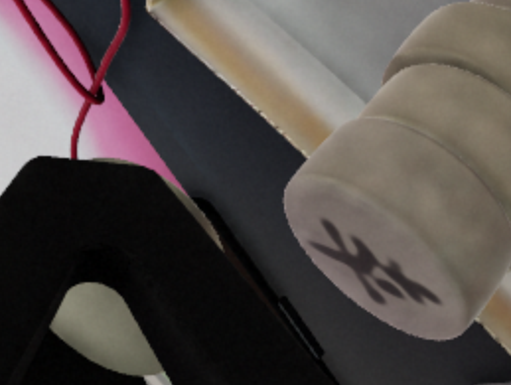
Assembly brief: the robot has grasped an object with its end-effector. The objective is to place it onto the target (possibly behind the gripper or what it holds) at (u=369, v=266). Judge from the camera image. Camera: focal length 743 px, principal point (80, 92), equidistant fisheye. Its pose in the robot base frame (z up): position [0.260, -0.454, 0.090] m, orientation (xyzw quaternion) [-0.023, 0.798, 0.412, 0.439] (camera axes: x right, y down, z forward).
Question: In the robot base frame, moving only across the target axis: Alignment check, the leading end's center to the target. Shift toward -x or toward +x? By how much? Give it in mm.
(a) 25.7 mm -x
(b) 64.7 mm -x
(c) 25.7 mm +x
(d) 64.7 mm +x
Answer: a
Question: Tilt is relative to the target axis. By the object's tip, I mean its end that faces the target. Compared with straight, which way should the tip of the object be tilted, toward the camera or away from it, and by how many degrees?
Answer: Toward the camera, 27°
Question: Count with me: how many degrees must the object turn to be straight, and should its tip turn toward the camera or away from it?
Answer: 27 degrees, toward the camera.
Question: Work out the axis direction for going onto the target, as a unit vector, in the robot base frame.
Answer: [0.00, 0.00, -1.00]
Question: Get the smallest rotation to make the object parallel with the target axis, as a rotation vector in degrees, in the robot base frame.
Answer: [-23, 15, 0]
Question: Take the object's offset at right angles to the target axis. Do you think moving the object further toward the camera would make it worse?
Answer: No
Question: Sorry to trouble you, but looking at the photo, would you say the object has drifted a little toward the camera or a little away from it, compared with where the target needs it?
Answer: away
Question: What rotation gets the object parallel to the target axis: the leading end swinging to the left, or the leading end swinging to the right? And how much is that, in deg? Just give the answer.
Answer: Right, 4 degrees
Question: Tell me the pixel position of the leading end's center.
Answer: (139, 245)
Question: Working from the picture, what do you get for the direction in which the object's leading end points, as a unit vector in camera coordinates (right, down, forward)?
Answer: [0.60, -0.42, 0.68]
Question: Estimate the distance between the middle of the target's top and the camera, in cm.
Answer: 8.5 cm
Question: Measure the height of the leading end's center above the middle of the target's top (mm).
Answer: 13.2 mm
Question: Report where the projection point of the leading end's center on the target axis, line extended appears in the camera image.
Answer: (293, 355)
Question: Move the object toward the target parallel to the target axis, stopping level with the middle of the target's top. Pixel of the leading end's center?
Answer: (210, 175)
